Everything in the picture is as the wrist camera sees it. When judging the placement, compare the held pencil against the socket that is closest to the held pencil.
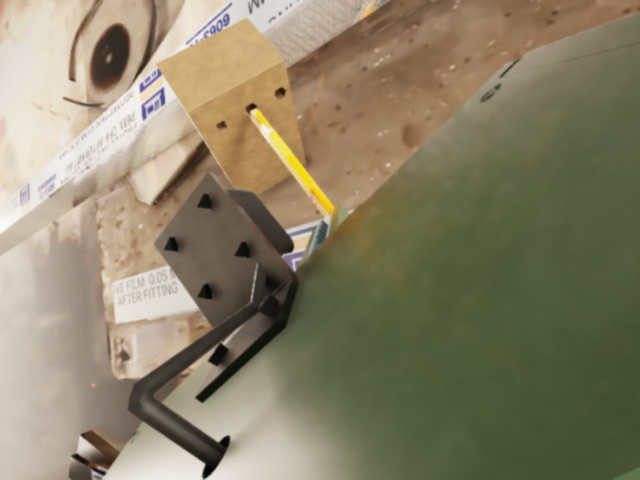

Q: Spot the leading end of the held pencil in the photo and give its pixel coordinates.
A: (254, 113)
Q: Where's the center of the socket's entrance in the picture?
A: (251, 109)
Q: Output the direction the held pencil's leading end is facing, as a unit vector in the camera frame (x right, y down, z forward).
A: [-0.55, -0.76, 0.35]
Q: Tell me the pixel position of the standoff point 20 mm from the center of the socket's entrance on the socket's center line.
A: (265, 128)
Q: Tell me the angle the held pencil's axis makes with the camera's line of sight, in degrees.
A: 47°
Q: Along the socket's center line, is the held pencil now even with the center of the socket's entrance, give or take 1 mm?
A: No
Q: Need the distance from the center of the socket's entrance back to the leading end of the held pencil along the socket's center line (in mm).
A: 9 mm
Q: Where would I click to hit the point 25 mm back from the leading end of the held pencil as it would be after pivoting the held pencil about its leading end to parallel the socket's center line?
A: (272, 138)
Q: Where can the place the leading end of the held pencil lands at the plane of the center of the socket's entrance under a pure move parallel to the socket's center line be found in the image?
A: (248, 105)
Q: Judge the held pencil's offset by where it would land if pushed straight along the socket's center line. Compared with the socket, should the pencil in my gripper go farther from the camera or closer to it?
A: It should go farther from the camera.
